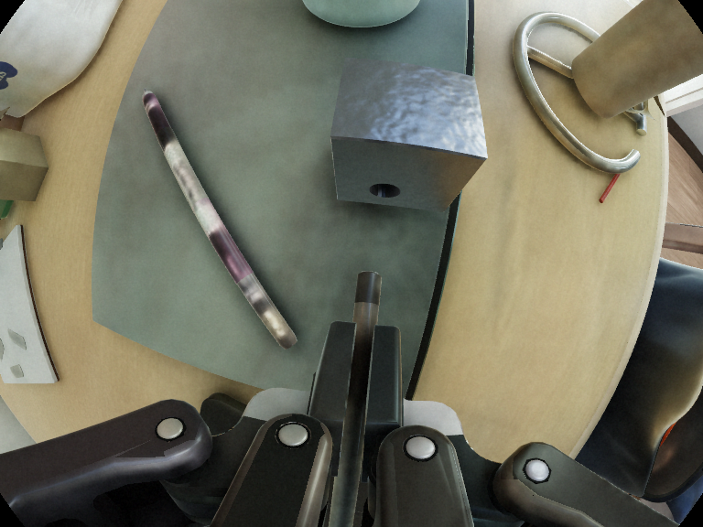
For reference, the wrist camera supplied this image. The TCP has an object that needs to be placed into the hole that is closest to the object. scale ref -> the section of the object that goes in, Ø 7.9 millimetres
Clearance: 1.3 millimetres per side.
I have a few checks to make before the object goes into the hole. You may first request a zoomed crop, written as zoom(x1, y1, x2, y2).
zoom(250, 160, 480, 390)
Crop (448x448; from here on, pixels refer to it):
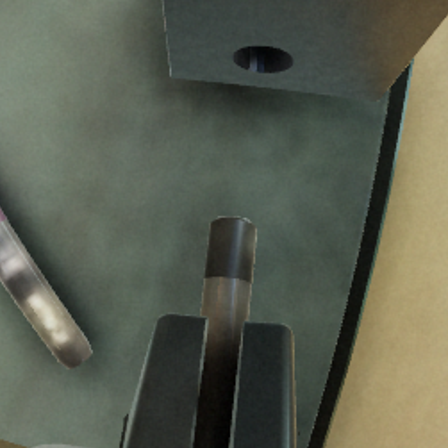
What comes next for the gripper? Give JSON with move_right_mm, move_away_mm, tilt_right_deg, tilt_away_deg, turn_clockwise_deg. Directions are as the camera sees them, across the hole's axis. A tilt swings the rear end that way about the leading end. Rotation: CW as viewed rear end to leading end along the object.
{"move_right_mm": 2.6, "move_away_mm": -4.2, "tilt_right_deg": 0, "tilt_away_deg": 7, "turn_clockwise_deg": 0}
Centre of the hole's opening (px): (263, 60)
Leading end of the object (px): (233, 221)
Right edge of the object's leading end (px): (257, 223)
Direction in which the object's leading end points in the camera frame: [0.11, -0.94, 0.32]
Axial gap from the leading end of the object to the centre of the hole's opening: 28 mm
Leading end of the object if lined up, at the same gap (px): (250, 218)
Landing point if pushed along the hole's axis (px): (247, 68)
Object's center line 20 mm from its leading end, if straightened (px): (221, 342)
